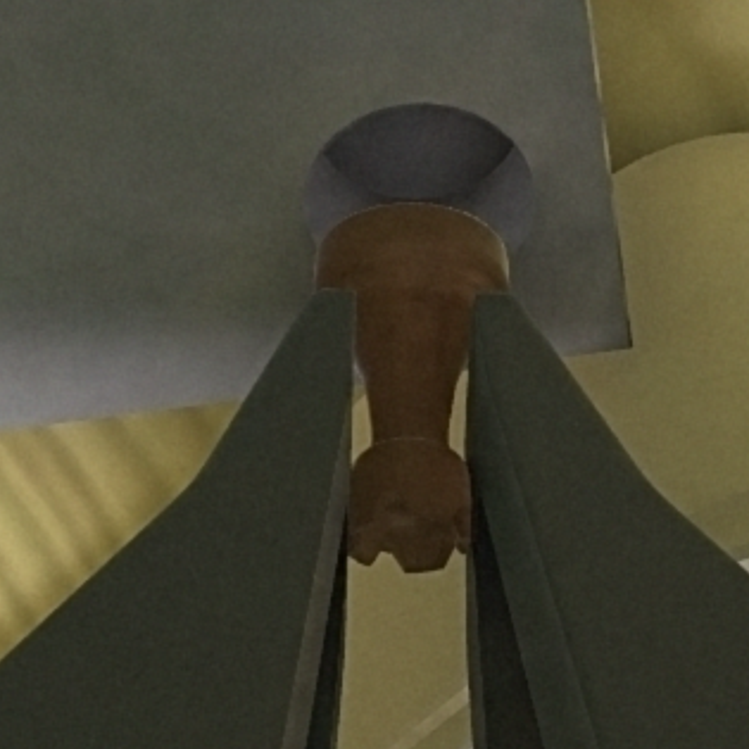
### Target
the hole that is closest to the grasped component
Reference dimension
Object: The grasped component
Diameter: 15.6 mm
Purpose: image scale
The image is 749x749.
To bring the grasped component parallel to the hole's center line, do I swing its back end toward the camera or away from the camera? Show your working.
If it were straight, the grasped component would be seen about 36° from end-on
It's seen about 55° from end-on
Its back end leans 55 - 36 = 19° away from the camera, so its leading end points toward the camera
Answer: toward
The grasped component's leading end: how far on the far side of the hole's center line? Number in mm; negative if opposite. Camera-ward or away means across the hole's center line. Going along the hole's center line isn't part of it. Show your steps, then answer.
Leading end at [411, 257], hole at [419, 202]
Gap along the axis ≈ 8.0 mm
Pushed straight in, it lands at [410, 201]
Its miss has a component of 1.3 px toward the camera
Scale that way ≈ 9.82 px/mm
Offset = 1.3 / 9.82 = 0.1 mm
Answer: -0.1
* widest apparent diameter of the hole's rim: 232 px
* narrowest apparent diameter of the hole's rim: 191 px
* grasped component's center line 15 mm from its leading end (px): [410, 424]
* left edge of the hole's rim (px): [302, 205]
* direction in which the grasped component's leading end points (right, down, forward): [0.00, -0.72, 0.69]
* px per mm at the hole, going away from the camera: 9.8
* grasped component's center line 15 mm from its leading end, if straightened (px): [414, 380]
